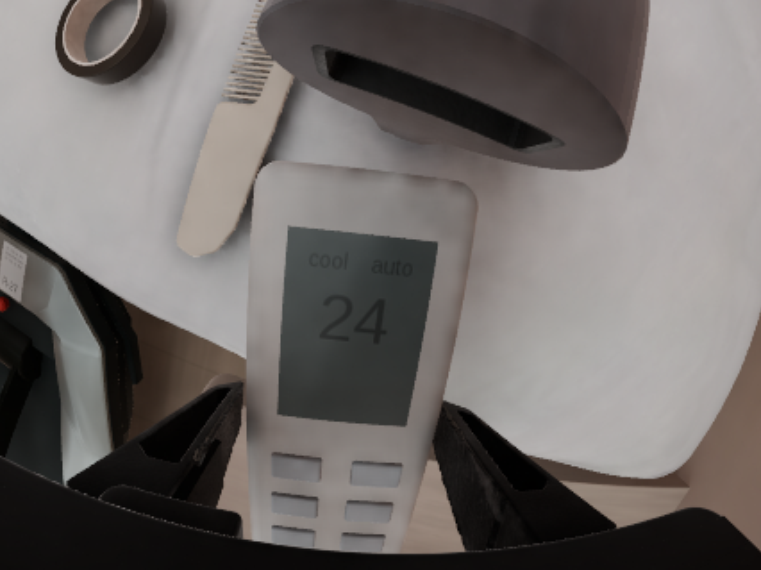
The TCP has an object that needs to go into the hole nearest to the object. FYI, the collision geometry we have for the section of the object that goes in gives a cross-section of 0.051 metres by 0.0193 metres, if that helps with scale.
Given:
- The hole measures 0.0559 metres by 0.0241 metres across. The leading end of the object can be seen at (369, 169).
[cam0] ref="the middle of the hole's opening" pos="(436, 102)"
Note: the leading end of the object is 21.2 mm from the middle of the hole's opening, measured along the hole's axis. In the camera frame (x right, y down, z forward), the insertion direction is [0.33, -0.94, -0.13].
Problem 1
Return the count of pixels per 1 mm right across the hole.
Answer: 4.2
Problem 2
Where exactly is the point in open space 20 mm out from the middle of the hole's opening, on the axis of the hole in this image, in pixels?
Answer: (410, 178)
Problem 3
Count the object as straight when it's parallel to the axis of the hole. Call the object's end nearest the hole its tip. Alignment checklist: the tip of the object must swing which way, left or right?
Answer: right
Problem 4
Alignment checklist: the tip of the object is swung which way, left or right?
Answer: left
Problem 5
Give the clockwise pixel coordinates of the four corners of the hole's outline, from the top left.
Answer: (323, 46), (559, 139), (517, 149), (328, 78)
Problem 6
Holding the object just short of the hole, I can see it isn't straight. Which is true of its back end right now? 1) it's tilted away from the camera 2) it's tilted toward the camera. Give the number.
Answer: 1
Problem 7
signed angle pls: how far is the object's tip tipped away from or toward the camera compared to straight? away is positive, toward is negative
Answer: -4°
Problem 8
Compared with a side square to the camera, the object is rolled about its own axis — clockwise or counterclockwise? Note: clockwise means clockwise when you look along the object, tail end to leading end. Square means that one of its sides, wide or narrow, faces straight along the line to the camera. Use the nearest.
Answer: clockwise
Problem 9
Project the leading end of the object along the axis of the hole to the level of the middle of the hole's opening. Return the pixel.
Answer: (398, 88)
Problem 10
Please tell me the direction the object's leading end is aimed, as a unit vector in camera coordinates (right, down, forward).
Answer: [0.11, -0.98, -0.19]
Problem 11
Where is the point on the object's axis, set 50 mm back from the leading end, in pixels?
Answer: (347, 364)
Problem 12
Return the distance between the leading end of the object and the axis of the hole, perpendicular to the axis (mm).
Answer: 9.7 mm
